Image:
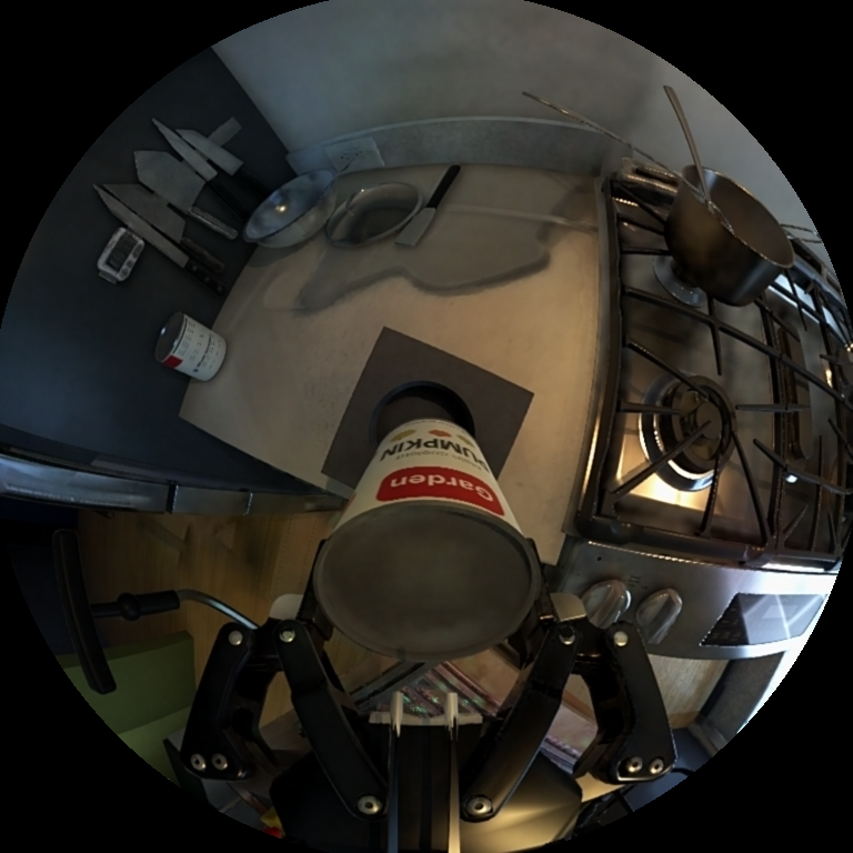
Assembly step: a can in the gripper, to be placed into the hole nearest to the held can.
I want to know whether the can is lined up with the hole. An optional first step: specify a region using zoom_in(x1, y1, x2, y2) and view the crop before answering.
zoom_in(280, 330, 600, 650)
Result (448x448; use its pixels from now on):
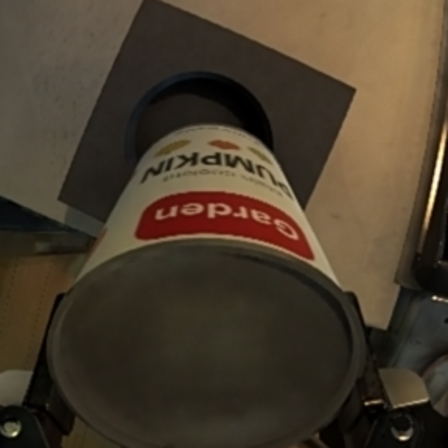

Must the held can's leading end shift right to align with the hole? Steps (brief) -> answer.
Leading end at x=208, y=200, hole at x=198, y=146
Gap along the axis ≈ 16.9 mm
Pushed straight in, it lands at x=208, y=194
Its miss has a component of 9.5 px right
Scale that way ≈ 2.0 px/mm
Offset = 9.5 / 2.0 = 4.8 mm
So: no

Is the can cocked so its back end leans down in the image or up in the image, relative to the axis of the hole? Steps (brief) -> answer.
Leading end at x=208, y=200
50 mm back along its center line: x=207, y=253
If it were straight, that would be at x=208, y=226
The difference has a component of 27.3 px down in the image
At about 2.72 px/mm, that's 27.3 / 2.72 = 10.0 mm
Its back end leans asin(10.0 / 50) = 12° that way, so its leading end points up in the image
So: down

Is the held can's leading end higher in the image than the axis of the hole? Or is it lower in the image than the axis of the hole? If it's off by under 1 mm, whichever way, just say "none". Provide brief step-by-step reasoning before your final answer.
Leading end at x=208, y=200, hole at x=198, y=146
Gap along the axis ≈ 16.9 mm
Pushed straight in, it lands at x=208, y=194
Its miss has a component of 48.2 px down in the image
Scale that way ≈ 1.99 px/mm
Offset = 48.2 / 1.99 = 24.2 mm
So: lower

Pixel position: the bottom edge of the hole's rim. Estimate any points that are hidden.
x=198, y=220

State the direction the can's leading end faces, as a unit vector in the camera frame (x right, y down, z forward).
[0.01, -0.23, 0.97]

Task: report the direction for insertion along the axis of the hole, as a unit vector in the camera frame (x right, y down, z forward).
[0.00, -0.03, 1.00]
